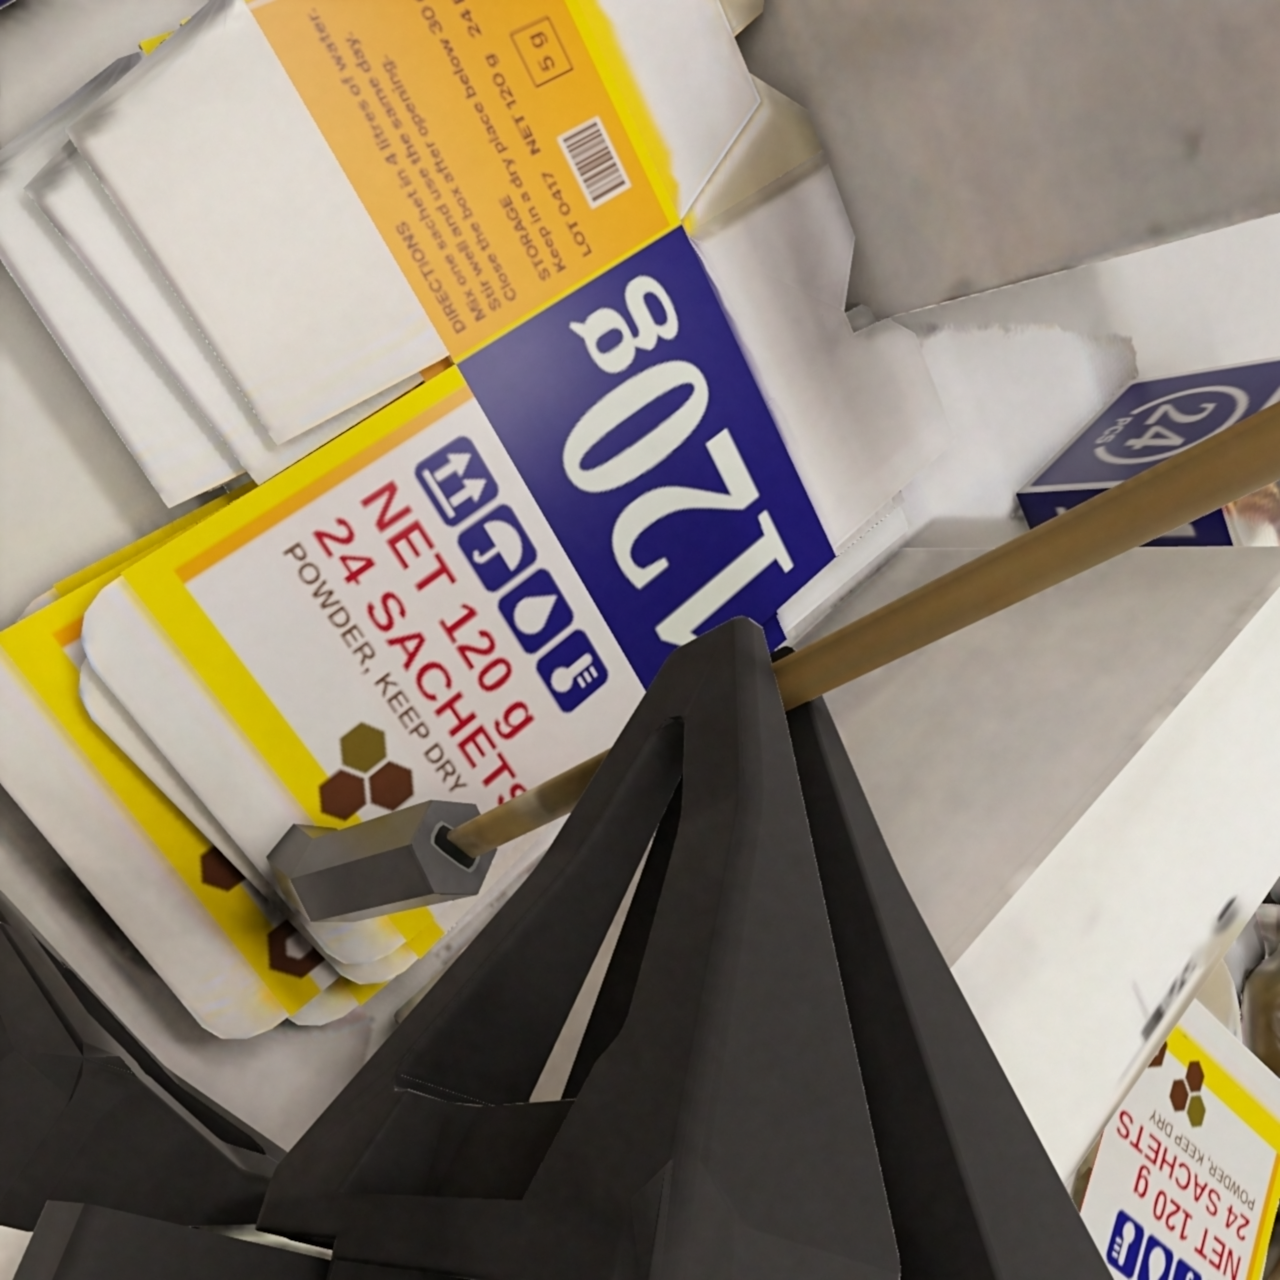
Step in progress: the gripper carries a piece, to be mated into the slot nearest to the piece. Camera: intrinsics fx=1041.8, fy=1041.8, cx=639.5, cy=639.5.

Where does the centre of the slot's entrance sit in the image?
(455, 846)

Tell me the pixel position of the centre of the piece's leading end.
(462, 844)

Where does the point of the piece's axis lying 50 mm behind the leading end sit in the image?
(656, 748)

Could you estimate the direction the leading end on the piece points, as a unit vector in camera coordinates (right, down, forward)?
[-0.63, 0.39, 0.67]

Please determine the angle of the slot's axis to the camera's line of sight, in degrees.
37°

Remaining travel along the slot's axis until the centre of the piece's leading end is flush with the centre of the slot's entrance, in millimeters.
1.1 mm

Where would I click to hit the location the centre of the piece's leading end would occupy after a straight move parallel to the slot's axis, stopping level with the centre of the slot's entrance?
(458, 845)

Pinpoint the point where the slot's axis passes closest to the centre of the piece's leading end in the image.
(459, 845)

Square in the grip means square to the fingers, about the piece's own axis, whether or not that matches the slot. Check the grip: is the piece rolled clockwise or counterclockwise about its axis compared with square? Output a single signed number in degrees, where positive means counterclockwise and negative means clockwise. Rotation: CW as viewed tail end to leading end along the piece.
-14

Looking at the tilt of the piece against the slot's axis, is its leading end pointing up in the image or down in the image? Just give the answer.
Down

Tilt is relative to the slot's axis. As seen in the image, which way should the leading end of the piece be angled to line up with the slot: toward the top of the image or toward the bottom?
top

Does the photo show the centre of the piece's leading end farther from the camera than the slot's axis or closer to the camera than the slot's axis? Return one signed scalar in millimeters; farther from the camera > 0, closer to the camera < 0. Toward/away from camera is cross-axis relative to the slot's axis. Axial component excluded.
0.6

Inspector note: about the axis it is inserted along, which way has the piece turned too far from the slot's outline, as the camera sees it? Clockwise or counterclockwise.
clockwise

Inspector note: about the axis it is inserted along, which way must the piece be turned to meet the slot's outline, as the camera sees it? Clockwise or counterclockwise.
counterclockwise

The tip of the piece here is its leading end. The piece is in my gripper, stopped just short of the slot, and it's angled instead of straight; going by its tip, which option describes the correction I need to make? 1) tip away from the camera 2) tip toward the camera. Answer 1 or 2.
2

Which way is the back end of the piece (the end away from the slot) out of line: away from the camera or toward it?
Toward it
